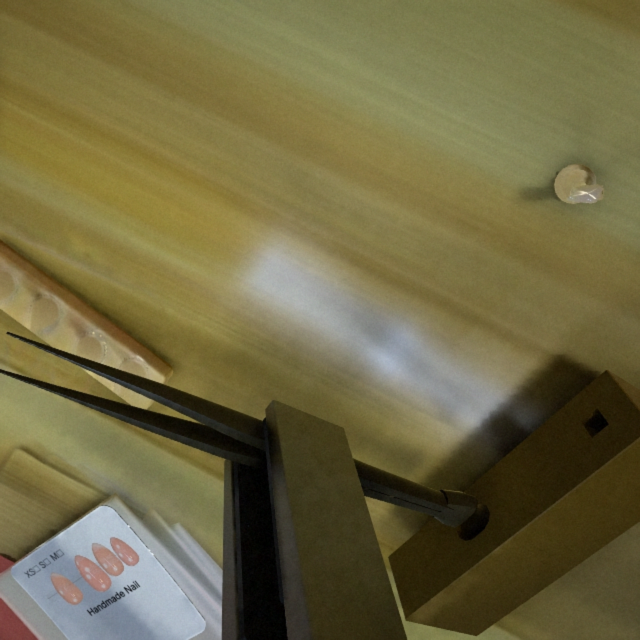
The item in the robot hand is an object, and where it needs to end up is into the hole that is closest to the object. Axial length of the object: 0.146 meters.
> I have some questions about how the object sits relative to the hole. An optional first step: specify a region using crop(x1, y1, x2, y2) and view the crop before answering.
crop(350, 440, 530, 620)
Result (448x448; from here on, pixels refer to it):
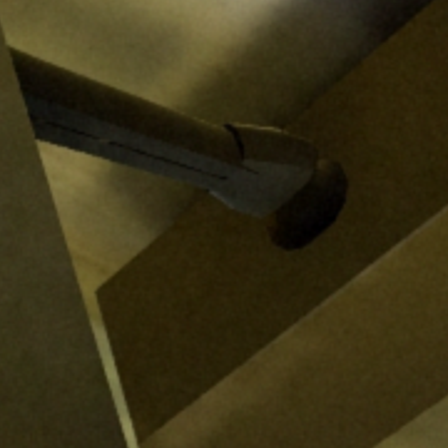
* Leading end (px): [290, 181]
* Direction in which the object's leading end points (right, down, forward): [0.81, 0.39, 0.45]
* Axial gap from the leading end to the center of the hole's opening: 6.9 mm
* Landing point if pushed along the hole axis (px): [325, 193]
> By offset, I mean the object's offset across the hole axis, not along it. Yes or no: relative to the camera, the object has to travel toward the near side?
No
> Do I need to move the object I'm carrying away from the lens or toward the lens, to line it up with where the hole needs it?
I need to move it away from the lens.
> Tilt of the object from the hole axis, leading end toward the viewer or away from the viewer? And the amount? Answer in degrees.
Toward, 1°
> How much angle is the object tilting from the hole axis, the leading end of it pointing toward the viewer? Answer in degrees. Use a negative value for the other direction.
1
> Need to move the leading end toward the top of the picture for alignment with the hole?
No
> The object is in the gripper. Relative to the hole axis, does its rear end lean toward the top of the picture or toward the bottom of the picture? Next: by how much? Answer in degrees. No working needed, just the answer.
0°
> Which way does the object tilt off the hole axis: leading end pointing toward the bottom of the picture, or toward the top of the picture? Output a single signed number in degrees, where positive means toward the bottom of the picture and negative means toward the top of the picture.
0
